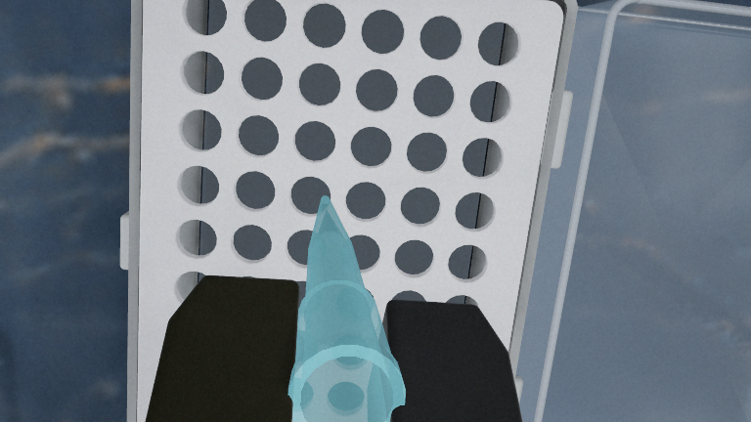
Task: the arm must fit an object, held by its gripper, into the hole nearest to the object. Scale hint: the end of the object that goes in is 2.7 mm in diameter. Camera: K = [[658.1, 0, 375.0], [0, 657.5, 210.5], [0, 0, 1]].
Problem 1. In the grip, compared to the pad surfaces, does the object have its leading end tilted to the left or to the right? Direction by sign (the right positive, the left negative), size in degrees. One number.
-1

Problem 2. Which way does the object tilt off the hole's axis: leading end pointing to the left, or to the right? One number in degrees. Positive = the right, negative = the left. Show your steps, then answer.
Leading end at [325, 199]
50 mm back along its center line: [337, 304]
If it were straight, that would be at [299, 307]
The difference has a component of 37.2 px to the right
At about 9.35 px/mm, that's 37.2 / 9.35 = 4.0 mm
Its tail end leans asin(4.0 / 50) = 5° that way, so its leading end points to the left
Answer: -5

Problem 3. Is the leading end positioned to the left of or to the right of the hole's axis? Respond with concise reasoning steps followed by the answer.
Leading end at [325, 199], hole at [310, 196]
Gap along the axis ≈ 6.3 mm
Pushed straight in, it lands at [327, 192]
Its miss has a component of 16.8 px to the right
Scale that way ≈ 5.27 px/mm
Offset = 16.8 / 5.27 = 3.2 mm
Answer: right

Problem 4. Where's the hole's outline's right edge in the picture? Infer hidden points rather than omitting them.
[330, 196]

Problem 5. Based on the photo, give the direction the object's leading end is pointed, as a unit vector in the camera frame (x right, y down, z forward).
[-0.10, -0.24, 0.97]

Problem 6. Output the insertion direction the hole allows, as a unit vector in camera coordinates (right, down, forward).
[-0.02, -0.25, 0.97]

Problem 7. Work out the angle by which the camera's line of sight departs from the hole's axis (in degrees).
14

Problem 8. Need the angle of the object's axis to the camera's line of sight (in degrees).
13
